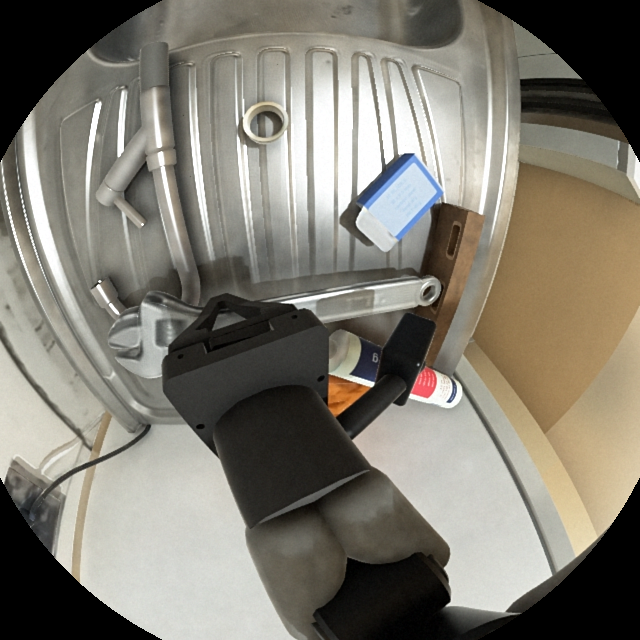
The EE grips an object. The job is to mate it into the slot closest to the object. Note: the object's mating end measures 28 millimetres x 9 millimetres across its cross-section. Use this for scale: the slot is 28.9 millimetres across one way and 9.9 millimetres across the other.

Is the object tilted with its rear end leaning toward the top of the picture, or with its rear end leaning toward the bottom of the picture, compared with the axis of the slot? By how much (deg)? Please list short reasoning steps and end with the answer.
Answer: Leading end at (438, 288)
50 mm back along its center line: (394, 295)
If it were straight, that would be at (393, 289)
The difference has a component of 6.7 px toward the bottom of the picture
At about 1.17 px/mm, that's 6.7 / 1.17 = 5.7 mm
Its rear end leans asin(5.7 / 50) = 7° that way, so its leading end points toward the top of the picture
Answer: 7° down

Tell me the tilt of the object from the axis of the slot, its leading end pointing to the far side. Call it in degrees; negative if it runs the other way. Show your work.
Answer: Leading end at (438, 288)
50 mm back along its center line: (394, 295)
If it were straight, that would be at (393, 289)
The difference has a component of 0.8 px to the near side
At about 0.53 px/mm, that's 0.8 / 0.53 = 1.5 mm
Its rear end leans asin(1.5 / 50) = 2° that way, so its leading end points to the far side
Answer: 2

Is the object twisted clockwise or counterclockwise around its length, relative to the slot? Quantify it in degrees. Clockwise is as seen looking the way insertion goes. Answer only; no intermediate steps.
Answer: 1° clockwise
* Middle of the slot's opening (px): (437, 296)
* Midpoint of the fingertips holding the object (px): (224, 316)
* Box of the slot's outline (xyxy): [431, 282, 443, 310]
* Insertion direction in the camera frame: [0.98, -0.06, 0.18]
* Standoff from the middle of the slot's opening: 1.9 mm
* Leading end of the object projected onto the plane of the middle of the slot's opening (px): (440, 288)
